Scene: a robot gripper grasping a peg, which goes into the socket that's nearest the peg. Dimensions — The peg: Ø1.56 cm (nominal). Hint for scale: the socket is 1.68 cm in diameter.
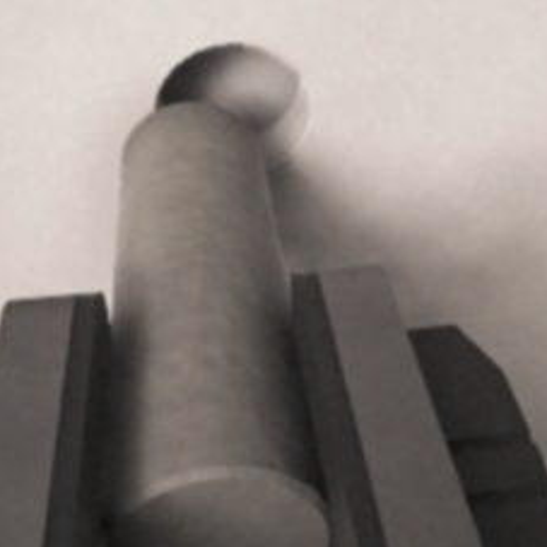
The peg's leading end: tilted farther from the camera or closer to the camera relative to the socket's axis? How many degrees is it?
Farther, 1 degree
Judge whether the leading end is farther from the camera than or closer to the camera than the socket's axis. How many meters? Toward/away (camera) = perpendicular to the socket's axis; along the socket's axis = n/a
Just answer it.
Farther, 0.0053 m
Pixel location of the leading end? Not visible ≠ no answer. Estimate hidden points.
(192,161)
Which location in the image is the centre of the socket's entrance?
(233,115)
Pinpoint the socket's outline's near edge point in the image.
(228,45)
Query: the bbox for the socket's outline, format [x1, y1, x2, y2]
[155, 45, 309, 179]
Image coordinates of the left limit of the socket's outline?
(155,121)
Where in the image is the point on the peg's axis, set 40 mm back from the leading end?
(211,444)
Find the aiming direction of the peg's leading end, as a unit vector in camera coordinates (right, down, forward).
[-0.14, -0.51, 0.85]
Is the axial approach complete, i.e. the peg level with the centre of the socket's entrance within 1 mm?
Yes
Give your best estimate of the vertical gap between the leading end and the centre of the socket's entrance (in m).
0.0004 m
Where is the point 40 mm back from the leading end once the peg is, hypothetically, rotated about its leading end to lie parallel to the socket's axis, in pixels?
(203,452)
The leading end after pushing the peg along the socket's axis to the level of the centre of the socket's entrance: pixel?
(192,159)
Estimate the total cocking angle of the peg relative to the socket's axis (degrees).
1 degree
